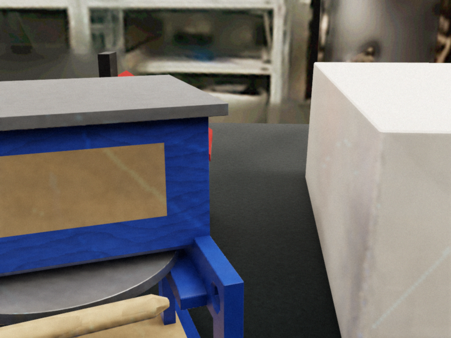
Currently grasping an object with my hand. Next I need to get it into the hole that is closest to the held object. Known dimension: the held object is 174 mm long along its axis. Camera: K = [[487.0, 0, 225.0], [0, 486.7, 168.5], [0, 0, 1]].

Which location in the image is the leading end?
[168, 302]
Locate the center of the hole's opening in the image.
[215, 297]
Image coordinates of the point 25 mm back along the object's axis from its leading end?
[100, 318]
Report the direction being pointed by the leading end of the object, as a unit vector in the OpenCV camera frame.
[0.89, -0.10, 0.44]
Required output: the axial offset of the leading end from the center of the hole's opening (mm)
19.0 mm
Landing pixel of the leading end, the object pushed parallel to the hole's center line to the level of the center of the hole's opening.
[217, 292]
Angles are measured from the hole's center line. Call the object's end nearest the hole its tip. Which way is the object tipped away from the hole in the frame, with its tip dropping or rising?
rising
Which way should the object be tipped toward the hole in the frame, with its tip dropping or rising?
dropping
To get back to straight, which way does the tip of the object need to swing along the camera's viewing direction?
Toward the camera
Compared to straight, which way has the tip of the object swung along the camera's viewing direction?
Away from the camera
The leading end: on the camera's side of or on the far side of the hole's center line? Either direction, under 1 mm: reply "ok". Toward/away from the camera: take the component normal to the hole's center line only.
camera's side
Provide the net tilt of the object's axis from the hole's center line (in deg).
8.2°
